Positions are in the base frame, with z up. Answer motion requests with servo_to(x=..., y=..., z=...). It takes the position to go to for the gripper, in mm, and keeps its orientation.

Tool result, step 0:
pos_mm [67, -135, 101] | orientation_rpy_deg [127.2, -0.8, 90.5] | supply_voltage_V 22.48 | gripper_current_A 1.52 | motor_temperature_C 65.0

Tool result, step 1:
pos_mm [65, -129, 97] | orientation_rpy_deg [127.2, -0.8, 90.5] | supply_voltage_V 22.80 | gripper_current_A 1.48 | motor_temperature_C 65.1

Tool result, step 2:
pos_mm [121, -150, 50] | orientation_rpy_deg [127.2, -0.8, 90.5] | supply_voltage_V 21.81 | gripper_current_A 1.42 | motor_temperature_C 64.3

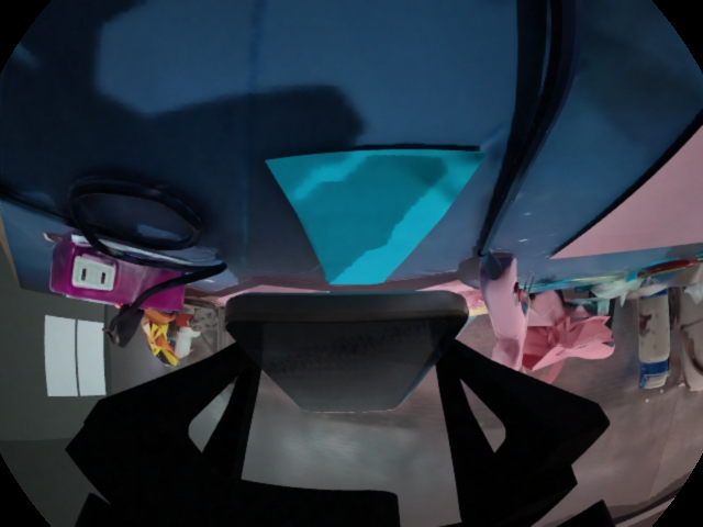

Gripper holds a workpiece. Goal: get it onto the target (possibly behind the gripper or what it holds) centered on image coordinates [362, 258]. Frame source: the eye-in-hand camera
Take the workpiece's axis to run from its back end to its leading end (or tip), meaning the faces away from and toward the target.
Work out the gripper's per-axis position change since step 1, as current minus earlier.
[56, -21, -47]

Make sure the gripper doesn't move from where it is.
servo_to(x=121, y=-150, z=50)

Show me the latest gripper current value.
1.42 A
